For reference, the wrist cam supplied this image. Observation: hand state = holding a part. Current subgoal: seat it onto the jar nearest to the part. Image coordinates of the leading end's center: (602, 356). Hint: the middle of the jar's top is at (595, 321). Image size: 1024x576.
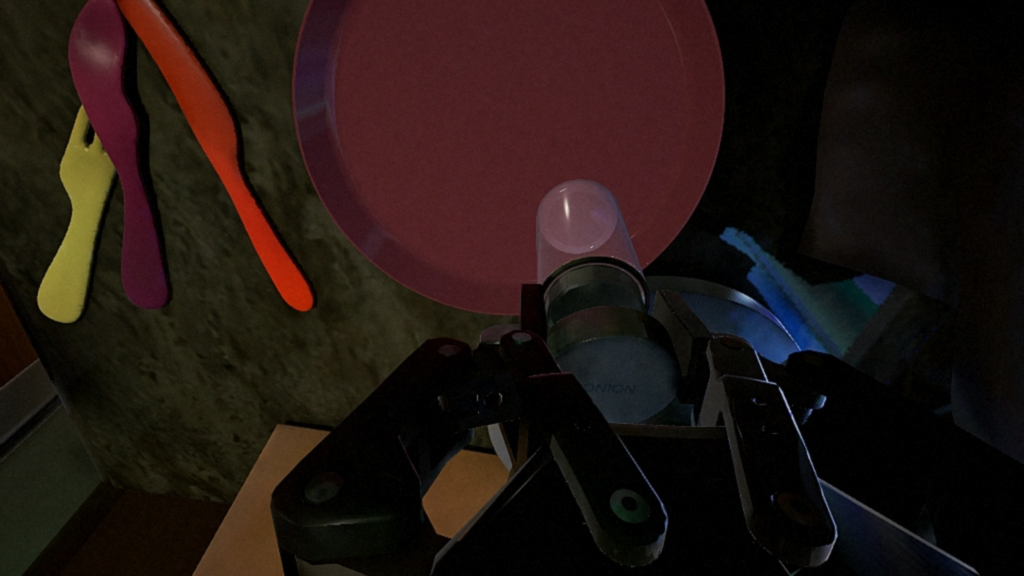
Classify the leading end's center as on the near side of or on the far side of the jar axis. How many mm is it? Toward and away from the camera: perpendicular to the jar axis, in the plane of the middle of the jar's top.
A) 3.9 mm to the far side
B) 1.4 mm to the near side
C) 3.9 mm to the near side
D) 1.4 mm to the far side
C
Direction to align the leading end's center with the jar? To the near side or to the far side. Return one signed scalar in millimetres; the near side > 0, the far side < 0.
-3.9
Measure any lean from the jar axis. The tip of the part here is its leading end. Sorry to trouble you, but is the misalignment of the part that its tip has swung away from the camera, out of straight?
No
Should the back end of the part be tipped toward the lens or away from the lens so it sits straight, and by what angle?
Toward the lens, 5°
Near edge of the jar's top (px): (588, 279)
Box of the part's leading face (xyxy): [535, 305, 671, 398]
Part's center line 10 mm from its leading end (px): (607, 380)
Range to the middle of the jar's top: 17.8 cm
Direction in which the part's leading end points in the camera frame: [0.01, -0.63, 0.78]
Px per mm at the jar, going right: 2.8
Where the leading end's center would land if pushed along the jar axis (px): (594, 313)
